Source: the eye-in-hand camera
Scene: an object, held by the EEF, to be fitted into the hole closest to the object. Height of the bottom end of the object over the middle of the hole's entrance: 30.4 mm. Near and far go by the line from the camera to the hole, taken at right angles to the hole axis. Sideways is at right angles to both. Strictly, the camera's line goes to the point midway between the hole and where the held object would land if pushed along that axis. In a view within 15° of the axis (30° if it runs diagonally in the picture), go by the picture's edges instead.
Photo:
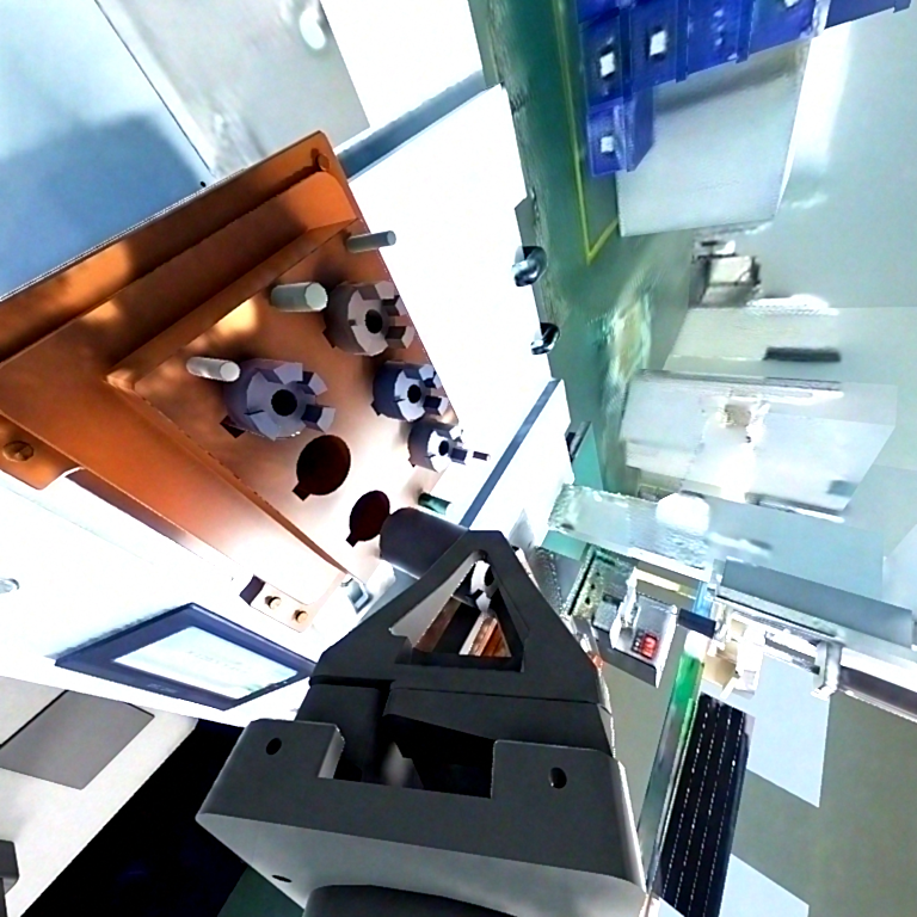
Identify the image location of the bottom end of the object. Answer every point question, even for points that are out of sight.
(400, 534)
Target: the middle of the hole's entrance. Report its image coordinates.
(368, 519)
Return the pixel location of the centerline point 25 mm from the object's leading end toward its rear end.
(440, 551)
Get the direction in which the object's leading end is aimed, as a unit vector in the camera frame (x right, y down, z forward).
[-0.79, -0.20, 0.58]
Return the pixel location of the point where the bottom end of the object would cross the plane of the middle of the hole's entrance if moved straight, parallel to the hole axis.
(359, 515)
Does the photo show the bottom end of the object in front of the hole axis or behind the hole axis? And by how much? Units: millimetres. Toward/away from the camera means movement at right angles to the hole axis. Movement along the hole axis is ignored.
in front, 7 mm
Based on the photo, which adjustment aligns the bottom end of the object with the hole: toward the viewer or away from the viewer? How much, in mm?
away, 7 mm
